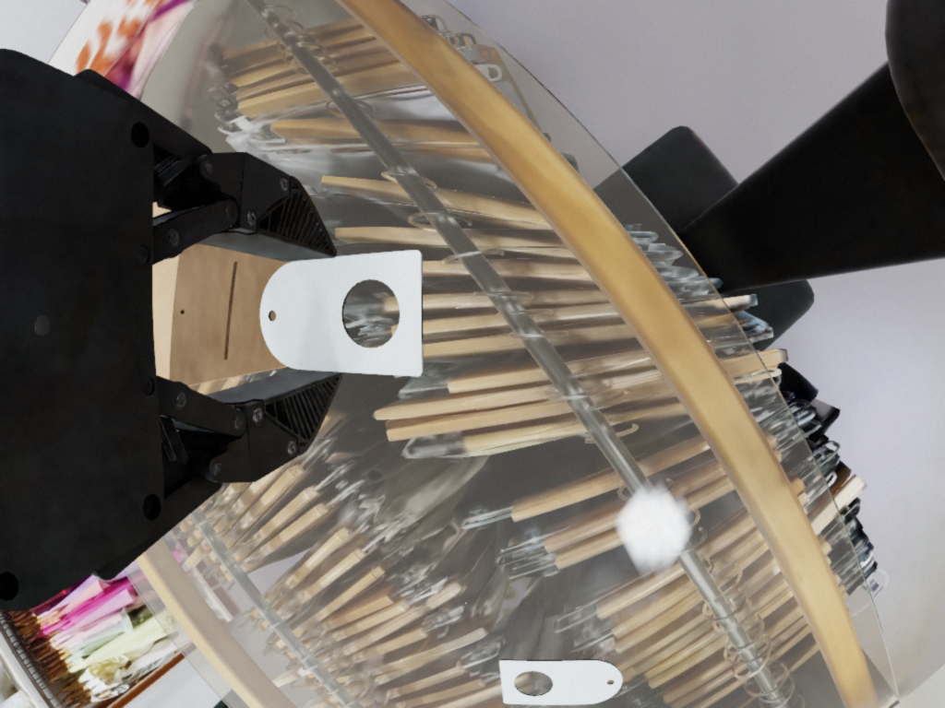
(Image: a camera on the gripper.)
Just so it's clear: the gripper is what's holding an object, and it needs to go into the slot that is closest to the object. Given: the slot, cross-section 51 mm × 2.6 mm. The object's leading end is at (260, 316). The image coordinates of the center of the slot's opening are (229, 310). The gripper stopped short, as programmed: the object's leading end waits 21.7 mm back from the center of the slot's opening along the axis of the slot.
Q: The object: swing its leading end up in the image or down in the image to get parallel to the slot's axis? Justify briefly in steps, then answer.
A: Leading end at (260, 316)
50 mm back along its center line: (341, 314)
If it were straight, that would be at (347, 332)
The difference has a component of 16.3 px up in the image
At about 2.3 px/mm, that's 16.3 / 2.3 = 7.1 mm
Its back end leans asin(7.1 / 50) = 8° that way, so its leading end points down in the image
Answer: Up

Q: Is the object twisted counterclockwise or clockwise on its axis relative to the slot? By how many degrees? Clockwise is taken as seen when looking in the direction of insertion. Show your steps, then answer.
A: Across its leading end, its midline runs from (260, 299) to (261, 333)
Matched to the slot, that would run from (260, 299) to (260, 333)
So it's rolled about 1° counterclockwise
Answer: 1° counterclockwise

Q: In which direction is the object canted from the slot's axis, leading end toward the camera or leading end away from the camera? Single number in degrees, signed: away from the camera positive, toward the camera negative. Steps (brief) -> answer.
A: If it were straight, the object would be seen about 52° from end-on
It's seen about 44° from end-on
Its back end leans 52 - 44 = 8° toward the camera, so its leading end points away from the camera
Answer: 8

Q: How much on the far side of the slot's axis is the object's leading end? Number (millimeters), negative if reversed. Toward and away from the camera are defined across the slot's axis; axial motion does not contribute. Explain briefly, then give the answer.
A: Leading end at (260, 316), slot at (229, 310)
Gap along the axis ≈ 21.7 mm
Pushed straight in, it lands at (229, 310)
Its miss has a component of 0.4 px toward the camera
Scale that way ≈ 1.25 px/mm
Offset = 0.4 / 1.25 = 0.3 mm
Answer: -0.3

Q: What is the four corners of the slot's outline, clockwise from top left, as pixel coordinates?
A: (234, 261), (237, 261), (227, 359), (224, 359)

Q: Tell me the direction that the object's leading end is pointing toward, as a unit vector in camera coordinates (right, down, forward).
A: [-0.95, -0.03, 0.32]

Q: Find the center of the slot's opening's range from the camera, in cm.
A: 24.3 cm
